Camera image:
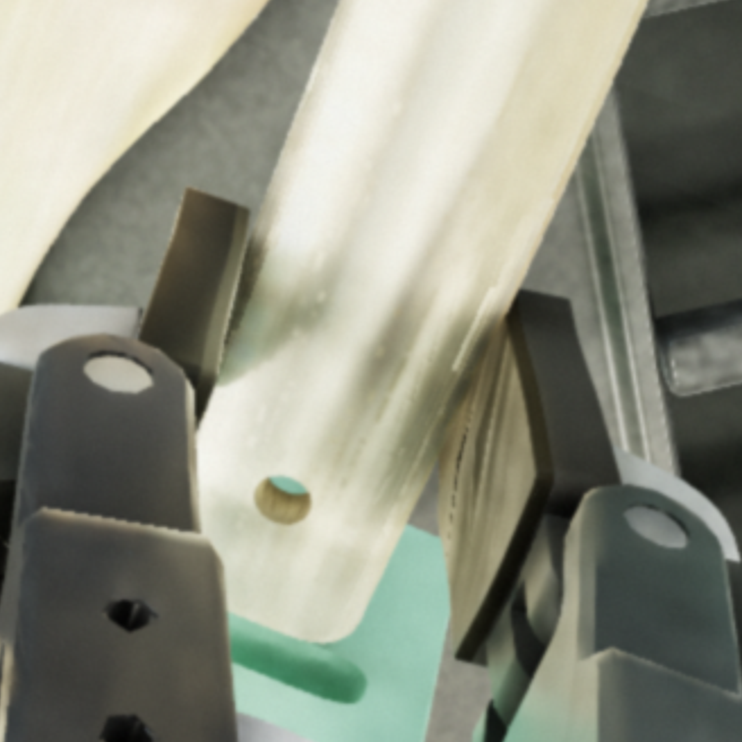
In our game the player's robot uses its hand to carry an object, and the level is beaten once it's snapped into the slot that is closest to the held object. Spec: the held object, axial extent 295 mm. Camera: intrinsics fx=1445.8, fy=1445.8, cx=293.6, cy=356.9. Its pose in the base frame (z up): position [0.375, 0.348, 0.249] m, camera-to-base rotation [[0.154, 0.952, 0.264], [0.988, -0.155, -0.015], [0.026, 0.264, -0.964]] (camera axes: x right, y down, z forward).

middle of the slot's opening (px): [254, 645]
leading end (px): [241, 599]
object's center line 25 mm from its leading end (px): [306, 440]
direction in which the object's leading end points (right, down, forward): [-0.30, 0.77, 0.56]
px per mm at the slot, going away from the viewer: 6.4
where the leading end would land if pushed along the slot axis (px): [235, 614]
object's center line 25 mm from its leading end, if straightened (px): [308, 444]

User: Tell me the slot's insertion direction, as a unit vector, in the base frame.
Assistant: [0.83, -0.43, -0.37]

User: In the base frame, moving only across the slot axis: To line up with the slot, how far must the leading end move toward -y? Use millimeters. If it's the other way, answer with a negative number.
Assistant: -1.9

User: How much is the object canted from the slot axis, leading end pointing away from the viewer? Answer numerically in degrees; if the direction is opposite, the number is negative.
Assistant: -1

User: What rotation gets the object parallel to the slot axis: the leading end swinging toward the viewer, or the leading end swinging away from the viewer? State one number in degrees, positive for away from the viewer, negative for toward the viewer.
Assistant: +1

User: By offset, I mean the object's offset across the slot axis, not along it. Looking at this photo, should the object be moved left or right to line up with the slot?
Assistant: It should be moved right.

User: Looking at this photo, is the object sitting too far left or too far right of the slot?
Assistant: It's sitting too far left.

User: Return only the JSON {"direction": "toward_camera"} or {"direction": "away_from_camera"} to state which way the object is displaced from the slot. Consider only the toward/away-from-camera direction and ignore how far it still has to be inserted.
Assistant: {"direction": "away_from_camera"}

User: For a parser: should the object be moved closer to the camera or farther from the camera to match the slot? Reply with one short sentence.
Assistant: It should be moved closer to the camera.

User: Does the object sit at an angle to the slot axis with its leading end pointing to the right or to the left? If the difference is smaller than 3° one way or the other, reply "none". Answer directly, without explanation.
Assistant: none

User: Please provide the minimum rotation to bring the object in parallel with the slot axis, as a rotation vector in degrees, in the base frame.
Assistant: [0, 1, -1]
